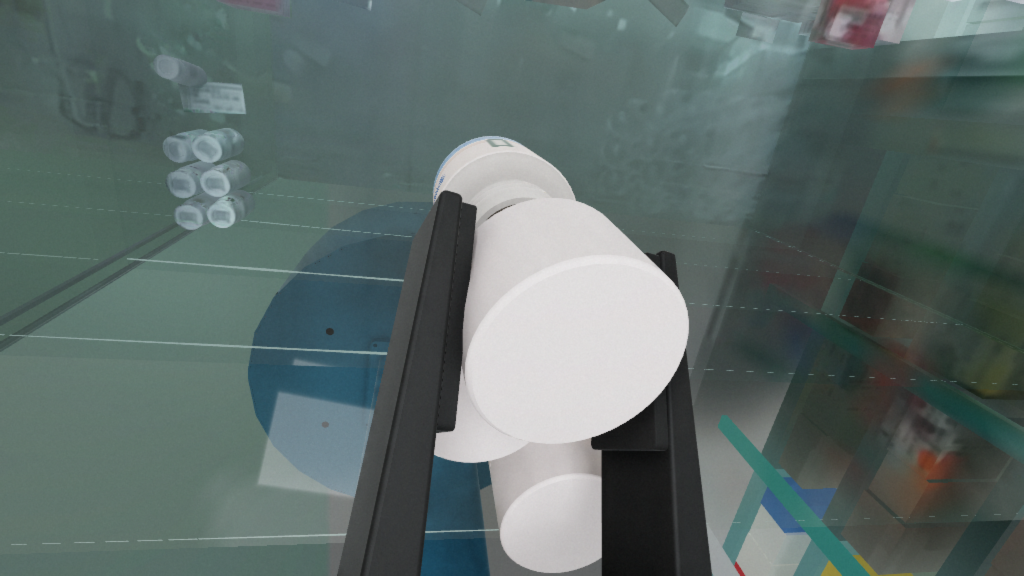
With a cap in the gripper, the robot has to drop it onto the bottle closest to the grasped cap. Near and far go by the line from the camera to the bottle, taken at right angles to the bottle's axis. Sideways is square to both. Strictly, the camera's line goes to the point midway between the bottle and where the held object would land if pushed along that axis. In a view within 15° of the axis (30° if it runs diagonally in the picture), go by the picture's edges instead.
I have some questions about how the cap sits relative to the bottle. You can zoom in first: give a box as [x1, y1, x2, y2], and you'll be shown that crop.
[410, 180, 660, 430]
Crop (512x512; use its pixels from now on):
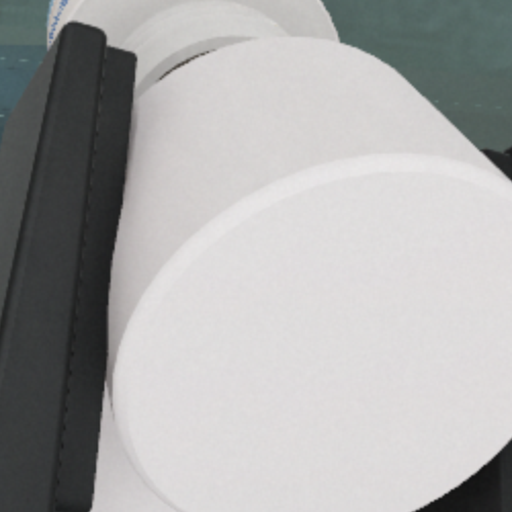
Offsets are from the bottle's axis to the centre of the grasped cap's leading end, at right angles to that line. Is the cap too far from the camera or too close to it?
Too far from the camera, by 5 mm.
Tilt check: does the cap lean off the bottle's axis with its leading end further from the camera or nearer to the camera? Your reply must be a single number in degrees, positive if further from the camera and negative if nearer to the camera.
-9
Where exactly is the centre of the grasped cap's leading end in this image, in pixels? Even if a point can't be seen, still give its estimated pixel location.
(266, 217)
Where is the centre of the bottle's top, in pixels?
(230, 150)
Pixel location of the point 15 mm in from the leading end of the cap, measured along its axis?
(310, 297)
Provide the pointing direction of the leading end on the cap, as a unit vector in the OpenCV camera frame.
[-0.23, -0.50, 0.84]
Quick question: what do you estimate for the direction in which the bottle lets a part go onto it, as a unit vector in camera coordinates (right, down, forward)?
[-0.16, -0.39, 0.91]
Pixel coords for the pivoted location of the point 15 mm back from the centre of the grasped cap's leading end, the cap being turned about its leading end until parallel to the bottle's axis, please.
(300, 279)
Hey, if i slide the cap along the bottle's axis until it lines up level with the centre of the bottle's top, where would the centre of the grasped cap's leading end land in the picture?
(249, 185)
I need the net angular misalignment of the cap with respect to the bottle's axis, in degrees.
9°
